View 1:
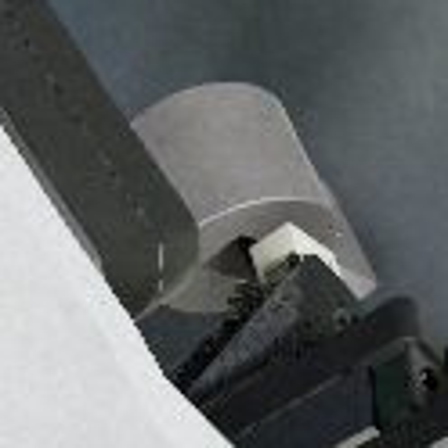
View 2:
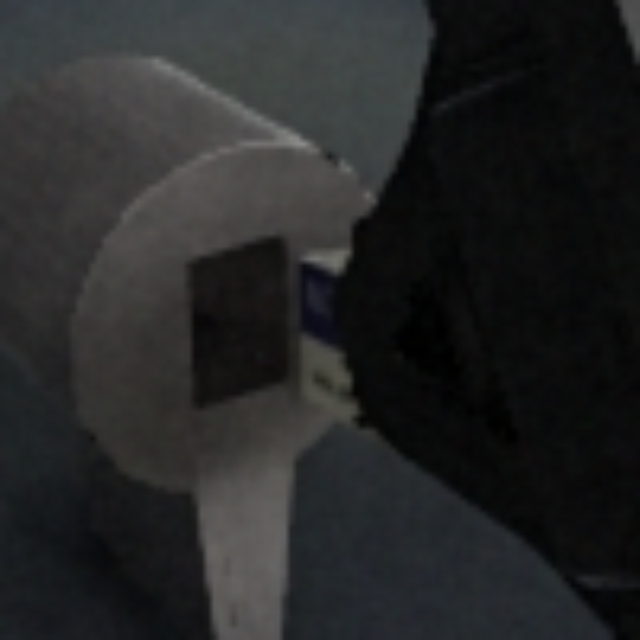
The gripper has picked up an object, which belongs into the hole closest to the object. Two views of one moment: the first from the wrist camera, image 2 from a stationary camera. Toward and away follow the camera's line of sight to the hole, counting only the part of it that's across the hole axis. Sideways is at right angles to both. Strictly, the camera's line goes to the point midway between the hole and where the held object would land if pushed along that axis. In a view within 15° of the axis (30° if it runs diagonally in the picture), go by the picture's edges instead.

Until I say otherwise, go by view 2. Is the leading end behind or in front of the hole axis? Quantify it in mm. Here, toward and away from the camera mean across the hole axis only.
behind, 8.0 mm
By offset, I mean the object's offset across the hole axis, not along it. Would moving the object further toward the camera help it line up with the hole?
Yes
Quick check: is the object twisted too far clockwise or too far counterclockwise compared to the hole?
clockwise
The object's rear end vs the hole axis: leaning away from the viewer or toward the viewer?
toward
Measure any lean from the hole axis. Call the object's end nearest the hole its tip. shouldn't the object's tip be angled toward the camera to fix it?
yes
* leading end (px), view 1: [291, 249]
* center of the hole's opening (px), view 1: [248, 260]
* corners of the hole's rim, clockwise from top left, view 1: [198, 267], [240, 234], [295, 252], [255, 283]
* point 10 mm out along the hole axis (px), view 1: [263, 296]
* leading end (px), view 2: [338, 321]
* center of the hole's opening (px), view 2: [239, 322]
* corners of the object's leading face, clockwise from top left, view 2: [295, 255], [375, 242], [379, 385], [300, 401]
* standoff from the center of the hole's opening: 4.2 mm
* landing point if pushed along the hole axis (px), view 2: [316, 305]
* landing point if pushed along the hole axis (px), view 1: [284, 234]
